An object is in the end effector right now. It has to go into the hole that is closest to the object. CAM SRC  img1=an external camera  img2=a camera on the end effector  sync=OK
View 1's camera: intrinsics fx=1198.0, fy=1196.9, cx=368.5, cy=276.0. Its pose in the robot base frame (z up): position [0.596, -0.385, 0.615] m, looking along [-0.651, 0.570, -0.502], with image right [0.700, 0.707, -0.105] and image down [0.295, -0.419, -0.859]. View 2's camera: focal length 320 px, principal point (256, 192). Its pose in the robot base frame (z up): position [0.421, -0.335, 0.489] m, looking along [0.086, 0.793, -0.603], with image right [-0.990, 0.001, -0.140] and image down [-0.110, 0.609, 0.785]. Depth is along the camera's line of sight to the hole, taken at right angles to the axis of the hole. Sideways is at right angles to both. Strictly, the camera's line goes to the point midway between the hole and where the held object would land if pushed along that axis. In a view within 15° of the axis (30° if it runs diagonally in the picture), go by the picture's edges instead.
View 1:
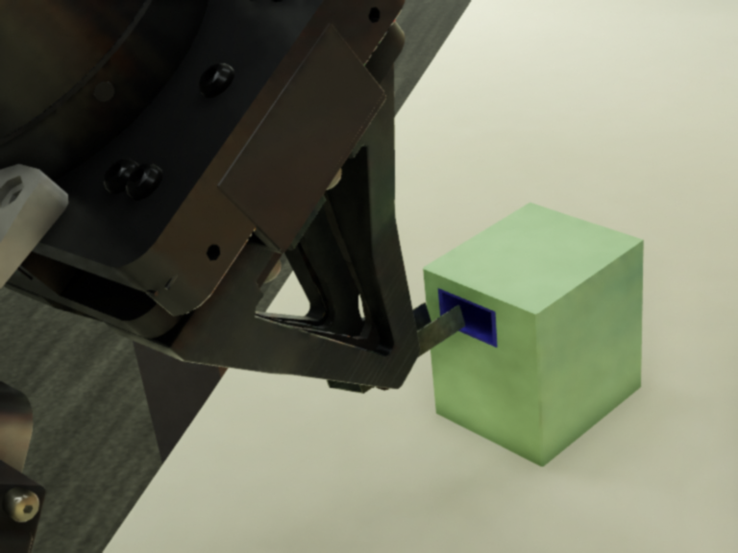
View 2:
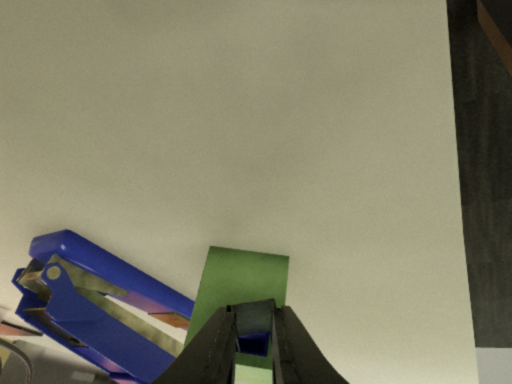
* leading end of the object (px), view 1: (444, 314)
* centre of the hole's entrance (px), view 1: (467, 317)
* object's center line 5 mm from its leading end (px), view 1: (430, 323)
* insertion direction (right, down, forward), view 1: [0.71, -0.42, 0.57]
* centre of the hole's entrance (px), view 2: (244, 337)
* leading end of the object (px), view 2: (255, 340)
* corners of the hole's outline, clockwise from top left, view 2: (225, 322), (266, 328), (263, 354), (221, 347)
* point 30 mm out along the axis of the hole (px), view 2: (241, 312)
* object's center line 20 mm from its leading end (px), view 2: (254, 325)
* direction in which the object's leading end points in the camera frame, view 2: [0.01, 0.60, 0.80]
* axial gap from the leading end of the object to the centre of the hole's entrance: 3.3 mm
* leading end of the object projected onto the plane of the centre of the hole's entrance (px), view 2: (255, 342)
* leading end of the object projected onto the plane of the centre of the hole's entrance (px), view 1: (453, 308)
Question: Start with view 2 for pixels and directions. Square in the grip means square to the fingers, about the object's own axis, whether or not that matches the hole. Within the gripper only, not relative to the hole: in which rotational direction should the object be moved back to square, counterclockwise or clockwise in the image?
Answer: Clockwise
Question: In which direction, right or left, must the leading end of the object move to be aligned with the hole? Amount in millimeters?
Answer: 4.0 mm left
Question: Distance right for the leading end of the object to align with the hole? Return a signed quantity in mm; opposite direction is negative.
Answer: -4.0
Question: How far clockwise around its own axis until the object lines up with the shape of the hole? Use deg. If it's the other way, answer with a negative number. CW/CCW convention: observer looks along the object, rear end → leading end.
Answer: 17
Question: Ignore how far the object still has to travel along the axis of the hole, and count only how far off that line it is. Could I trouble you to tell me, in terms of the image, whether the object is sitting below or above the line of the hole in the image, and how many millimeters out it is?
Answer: Below, 1.7 mm
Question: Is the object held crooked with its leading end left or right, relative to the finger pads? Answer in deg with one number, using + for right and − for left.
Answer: 0
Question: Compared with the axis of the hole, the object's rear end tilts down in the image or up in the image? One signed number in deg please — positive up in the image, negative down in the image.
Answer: 0
